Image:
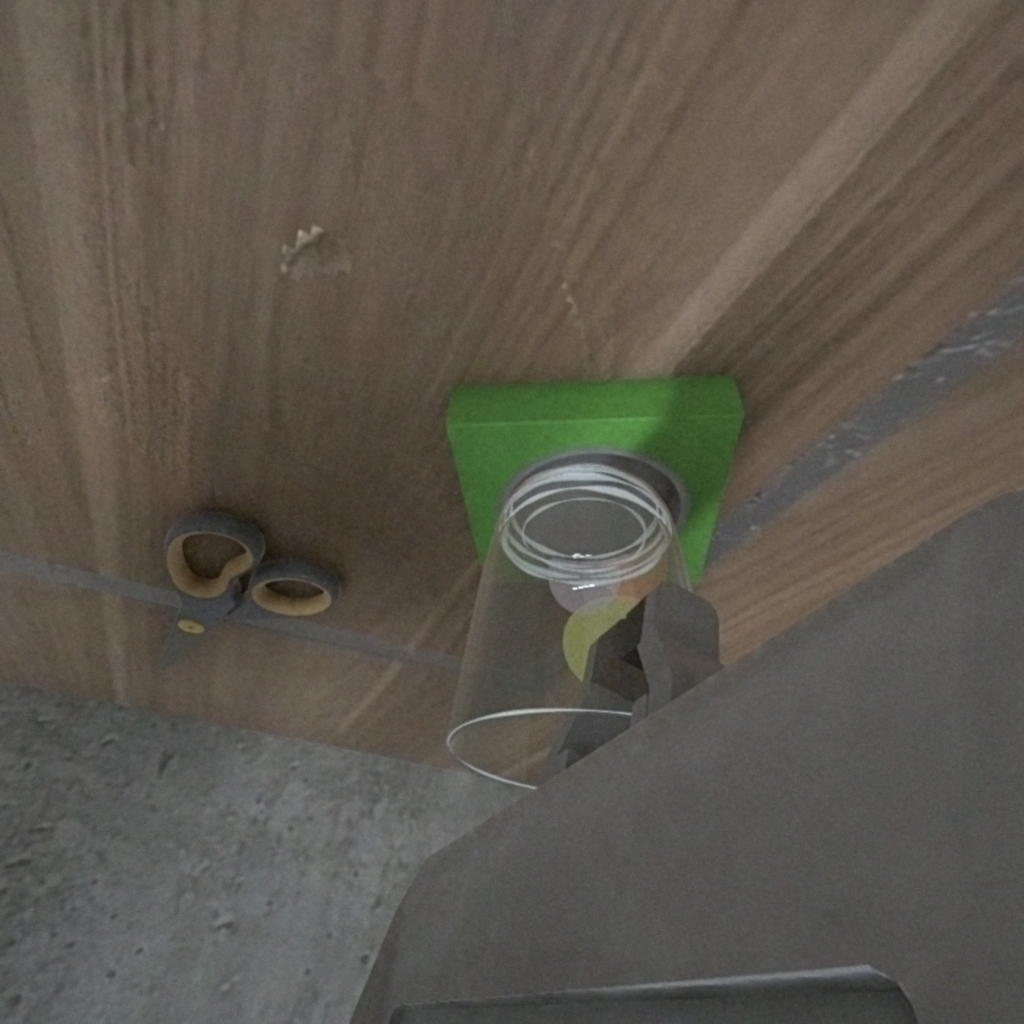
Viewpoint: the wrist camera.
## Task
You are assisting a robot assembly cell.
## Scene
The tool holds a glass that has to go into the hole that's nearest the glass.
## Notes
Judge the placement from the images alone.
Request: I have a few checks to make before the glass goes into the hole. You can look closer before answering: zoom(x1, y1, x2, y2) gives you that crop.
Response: zoom(310, 280, 810, 780)
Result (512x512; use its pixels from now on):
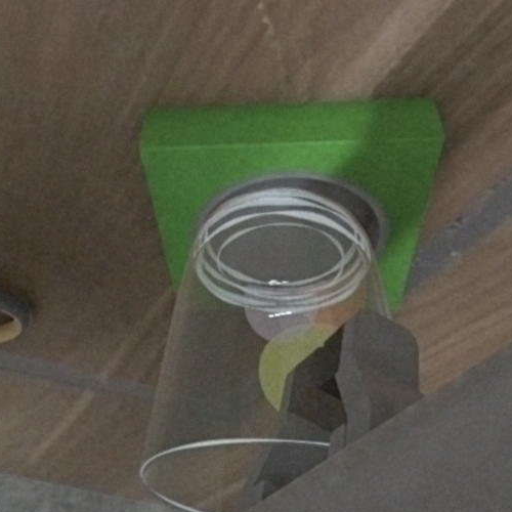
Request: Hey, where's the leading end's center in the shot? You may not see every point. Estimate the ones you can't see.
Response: (280, 237)
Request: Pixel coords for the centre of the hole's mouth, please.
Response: (289, 239)
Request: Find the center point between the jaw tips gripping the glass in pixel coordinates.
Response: (349, 346)
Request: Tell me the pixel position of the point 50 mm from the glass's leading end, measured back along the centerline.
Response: (280, 361)
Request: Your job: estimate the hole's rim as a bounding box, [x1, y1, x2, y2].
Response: [201, 177, 379, 289]
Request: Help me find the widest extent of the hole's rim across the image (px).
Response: 178 px
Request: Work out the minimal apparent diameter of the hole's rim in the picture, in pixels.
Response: 112 px
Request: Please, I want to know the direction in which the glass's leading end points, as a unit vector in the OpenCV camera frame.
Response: [0.08, -0.78, 0.62]
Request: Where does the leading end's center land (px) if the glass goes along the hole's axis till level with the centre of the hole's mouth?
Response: (280, 234)
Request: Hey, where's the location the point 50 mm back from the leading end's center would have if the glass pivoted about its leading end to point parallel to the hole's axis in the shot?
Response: (283, 360)
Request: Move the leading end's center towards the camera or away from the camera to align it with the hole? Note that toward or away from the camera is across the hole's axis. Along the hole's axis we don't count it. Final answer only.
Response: away
